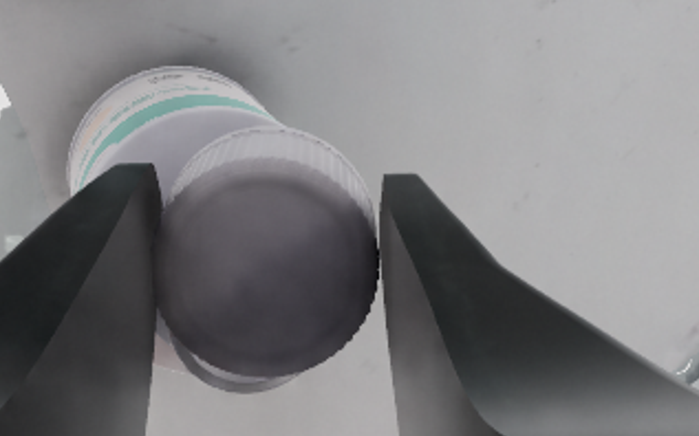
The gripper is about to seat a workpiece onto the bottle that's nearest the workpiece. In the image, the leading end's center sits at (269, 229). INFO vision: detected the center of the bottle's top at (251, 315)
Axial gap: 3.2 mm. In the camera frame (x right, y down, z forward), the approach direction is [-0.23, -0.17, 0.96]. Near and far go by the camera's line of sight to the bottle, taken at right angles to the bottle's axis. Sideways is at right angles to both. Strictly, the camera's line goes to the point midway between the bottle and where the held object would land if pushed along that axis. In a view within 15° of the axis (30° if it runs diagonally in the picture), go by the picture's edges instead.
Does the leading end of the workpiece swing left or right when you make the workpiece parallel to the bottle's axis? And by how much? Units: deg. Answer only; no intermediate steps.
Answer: 10° left
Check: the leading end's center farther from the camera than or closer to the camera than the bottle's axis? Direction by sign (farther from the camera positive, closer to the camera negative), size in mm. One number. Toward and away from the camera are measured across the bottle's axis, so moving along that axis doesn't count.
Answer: -10.2
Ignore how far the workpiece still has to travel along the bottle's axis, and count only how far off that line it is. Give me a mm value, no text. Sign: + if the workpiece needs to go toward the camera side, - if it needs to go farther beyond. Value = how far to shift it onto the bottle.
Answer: -10.2
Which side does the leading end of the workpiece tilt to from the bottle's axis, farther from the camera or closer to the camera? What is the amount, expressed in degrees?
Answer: 7° farther
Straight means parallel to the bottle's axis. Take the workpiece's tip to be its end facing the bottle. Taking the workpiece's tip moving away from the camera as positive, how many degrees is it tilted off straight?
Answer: 7°
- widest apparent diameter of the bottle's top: 169 px
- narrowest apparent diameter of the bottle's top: 156 px
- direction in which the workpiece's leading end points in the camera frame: [-0.01, -0.17, 0.99]
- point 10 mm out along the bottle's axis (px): (264, 339)
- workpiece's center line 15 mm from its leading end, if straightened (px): (292, 260)
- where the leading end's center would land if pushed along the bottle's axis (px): (265, 223)
